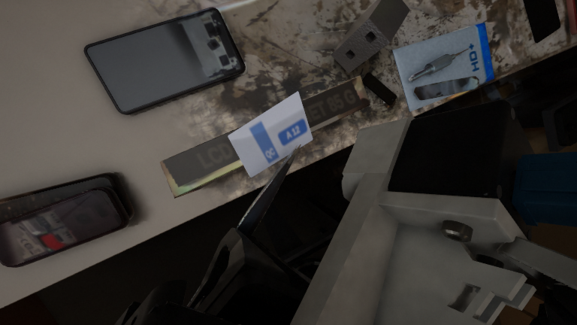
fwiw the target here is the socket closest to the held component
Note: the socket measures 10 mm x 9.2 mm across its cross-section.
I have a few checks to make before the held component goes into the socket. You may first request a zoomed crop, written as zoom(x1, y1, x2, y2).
zoom(190, 0, 450, 260)
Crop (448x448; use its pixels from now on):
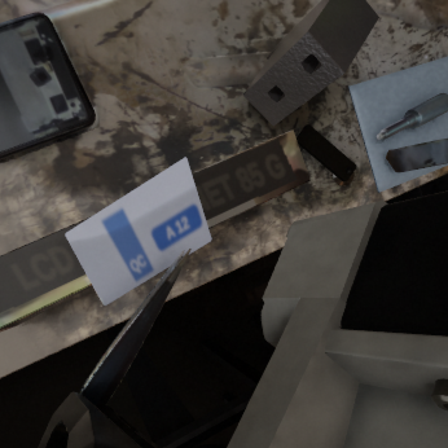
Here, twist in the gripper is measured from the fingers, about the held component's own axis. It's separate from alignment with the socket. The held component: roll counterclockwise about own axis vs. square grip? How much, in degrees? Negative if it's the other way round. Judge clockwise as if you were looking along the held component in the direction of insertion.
6
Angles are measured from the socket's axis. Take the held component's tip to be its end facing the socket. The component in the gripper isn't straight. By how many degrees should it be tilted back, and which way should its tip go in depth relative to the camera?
4°, tip away from the camera
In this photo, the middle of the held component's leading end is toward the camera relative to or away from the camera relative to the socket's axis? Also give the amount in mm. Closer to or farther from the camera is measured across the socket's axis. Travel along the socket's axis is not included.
toward, 6.2 mm
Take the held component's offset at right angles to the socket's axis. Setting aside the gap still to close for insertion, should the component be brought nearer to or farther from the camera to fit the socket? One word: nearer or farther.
farther
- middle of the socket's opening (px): (310, 64)
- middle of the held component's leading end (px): (187, 249)
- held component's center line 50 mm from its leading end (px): (126, 345)
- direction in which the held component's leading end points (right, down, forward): [0.52, -0.82, 0.24]
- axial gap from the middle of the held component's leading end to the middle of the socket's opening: 140.5 mm
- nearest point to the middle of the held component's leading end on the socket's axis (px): (185, 254)
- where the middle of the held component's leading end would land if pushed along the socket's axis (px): (316, 55)
